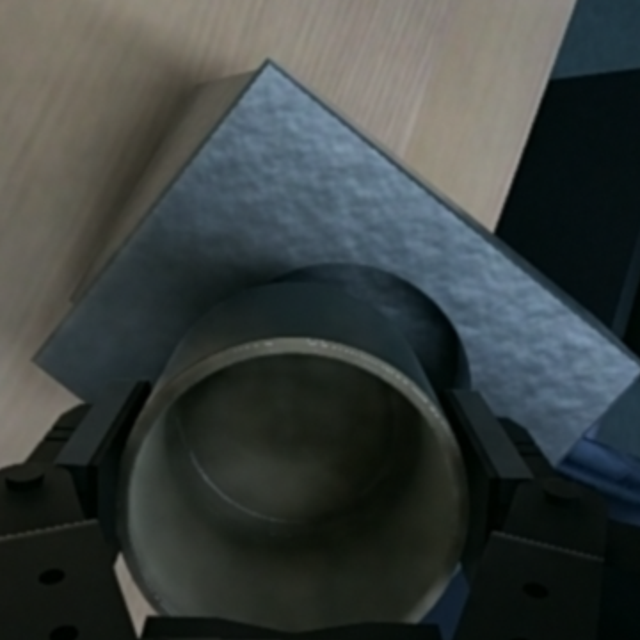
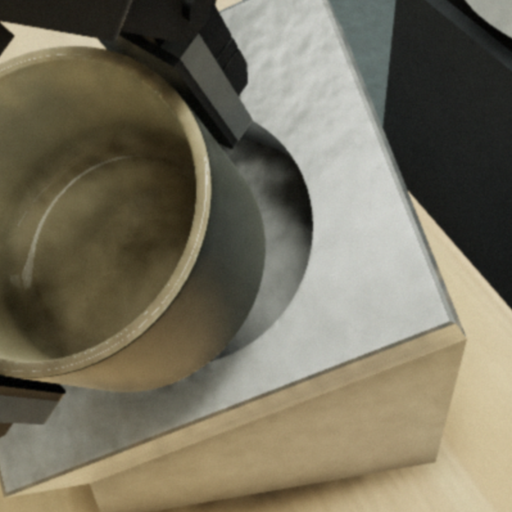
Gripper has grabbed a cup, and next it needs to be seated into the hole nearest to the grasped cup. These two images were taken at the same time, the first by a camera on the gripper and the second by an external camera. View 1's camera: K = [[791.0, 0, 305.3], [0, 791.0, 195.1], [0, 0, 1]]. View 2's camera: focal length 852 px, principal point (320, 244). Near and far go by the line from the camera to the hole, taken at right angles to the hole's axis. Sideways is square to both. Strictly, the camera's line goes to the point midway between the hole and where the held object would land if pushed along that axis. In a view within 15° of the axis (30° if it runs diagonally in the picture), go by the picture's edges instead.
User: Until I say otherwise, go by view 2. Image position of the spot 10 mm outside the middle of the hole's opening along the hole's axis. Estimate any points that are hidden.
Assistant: (167, 223)
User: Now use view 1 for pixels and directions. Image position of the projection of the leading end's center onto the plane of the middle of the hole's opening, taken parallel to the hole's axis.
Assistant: (298, 387)
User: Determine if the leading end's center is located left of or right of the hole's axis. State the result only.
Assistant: left
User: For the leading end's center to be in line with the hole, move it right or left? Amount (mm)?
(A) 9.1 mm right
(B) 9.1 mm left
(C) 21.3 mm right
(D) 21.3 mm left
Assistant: A
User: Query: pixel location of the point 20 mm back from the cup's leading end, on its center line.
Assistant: (293, 456)
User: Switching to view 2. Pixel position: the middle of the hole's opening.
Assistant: (185, 233)
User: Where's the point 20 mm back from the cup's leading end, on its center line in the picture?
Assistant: (95, 232)
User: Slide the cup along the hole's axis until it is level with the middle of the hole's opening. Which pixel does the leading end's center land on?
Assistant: (162, 267)
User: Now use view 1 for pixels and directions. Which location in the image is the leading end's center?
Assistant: (293, 411)
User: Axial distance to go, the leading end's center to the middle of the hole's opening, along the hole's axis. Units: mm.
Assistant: 13.1 mm
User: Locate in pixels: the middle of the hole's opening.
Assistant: (339, 390)
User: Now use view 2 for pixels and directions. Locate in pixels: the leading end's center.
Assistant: (137, 257)
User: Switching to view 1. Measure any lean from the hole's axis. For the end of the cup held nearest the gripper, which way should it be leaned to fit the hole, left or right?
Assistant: left
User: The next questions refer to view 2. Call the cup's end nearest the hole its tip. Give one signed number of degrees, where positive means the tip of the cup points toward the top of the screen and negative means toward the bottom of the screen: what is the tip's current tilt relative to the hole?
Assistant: -4
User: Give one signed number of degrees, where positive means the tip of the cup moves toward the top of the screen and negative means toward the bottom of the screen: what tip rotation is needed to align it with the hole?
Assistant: 4
